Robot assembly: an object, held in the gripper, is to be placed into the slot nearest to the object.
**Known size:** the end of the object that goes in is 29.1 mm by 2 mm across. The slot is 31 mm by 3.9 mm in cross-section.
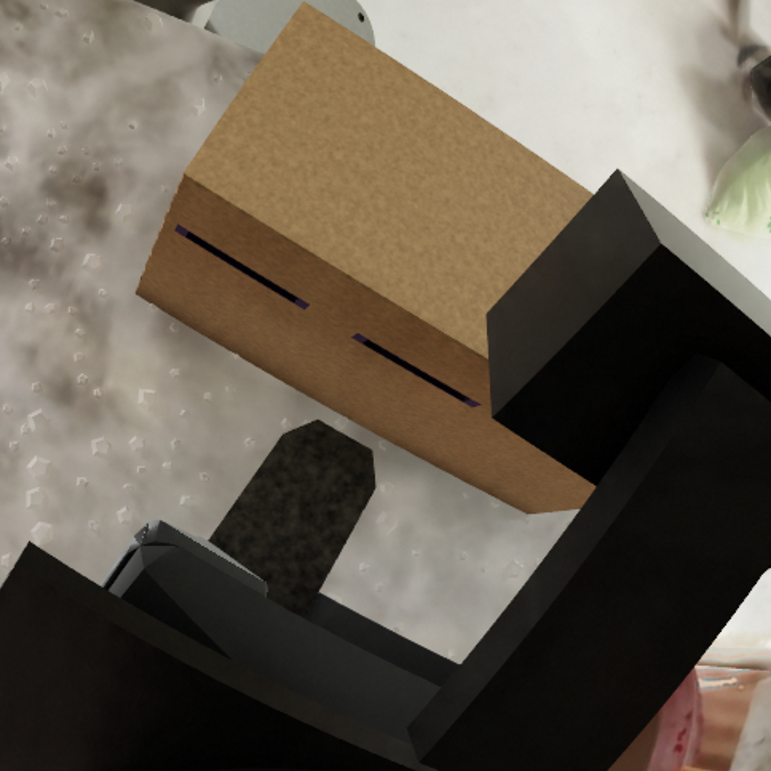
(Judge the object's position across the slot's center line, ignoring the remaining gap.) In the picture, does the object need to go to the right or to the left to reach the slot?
It needs to go to the right.

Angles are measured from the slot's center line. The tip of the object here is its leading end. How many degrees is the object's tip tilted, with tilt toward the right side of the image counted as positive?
6°

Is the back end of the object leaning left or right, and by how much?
Left, 6°

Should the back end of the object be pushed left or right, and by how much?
Right, 6°

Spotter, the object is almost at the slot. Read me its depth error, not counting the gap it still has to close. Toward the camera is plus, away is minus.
-10 mm

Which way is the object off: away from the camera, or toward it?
away

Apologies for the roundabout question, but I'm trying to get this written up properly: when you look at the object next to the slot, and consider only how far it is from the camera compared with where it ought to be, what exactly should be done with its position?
Move it closer to the camera
